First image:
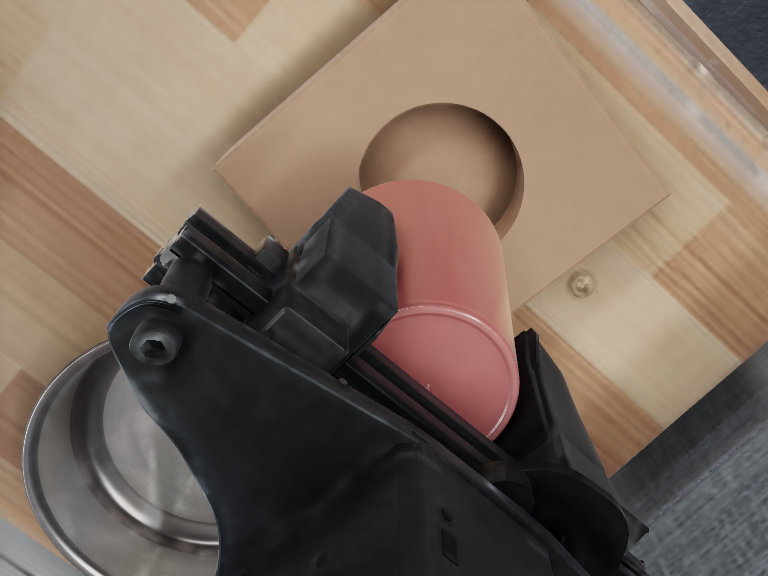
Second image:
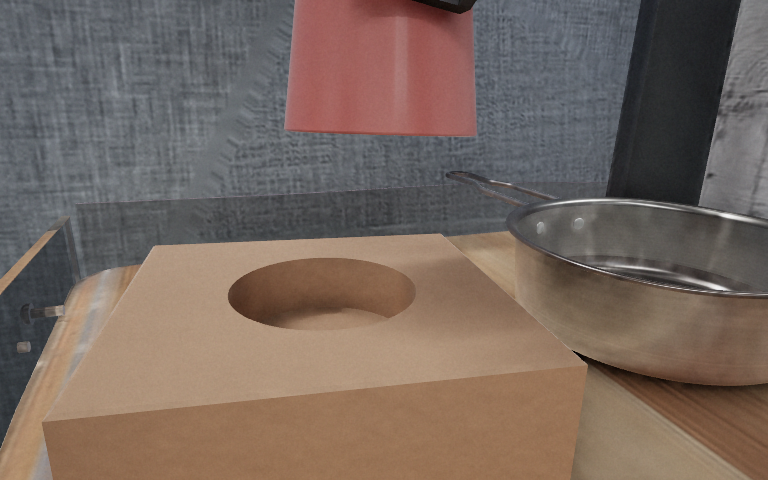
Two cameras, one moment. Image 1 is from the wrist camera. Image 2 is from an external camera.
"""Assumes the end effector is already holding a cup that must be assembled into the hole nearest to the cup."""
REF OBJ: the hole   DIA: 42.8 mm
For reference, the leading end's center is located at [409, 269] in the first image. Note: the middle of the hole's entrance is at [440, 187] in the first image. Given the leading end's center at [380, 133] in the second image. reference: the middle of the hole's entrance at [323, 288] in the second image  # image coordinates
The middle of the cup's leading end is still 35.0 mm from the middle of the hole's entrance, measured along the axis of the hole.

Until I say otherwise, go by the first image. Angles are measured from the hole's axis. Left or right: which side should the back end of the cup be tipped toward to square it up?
Left
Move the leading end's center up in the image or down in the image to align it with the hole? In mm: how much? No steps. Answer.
up, 10.6 mm
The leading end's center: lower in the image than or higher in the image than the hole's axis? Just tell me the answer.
lower
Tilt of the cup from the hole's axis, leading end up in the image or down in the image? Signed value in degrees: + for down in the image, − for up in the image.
-4
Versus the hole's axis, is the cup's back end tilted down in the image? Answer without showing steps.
yes
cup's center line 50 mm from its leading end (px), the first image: [424, 382]
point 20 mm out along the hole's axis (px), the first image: [444, 206]
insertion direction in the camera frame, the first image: [0.01, -0.34, 0.94]
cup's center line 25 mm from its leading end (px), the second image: [383, 13]
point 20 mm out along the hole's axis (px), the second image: [322, 203]
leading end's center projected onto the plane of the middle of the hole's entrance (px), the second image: [377, 280]
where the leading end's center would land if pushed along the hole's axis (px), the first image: [407, 226]
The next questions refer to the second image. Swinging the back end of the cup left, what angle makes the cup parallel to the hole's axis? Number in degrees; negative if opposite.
1
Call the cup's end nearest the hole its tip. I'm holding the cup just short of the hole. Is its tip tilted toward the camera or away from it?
Toward the camera.
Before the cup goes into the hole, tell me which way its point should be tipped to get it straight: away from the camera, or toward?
Away
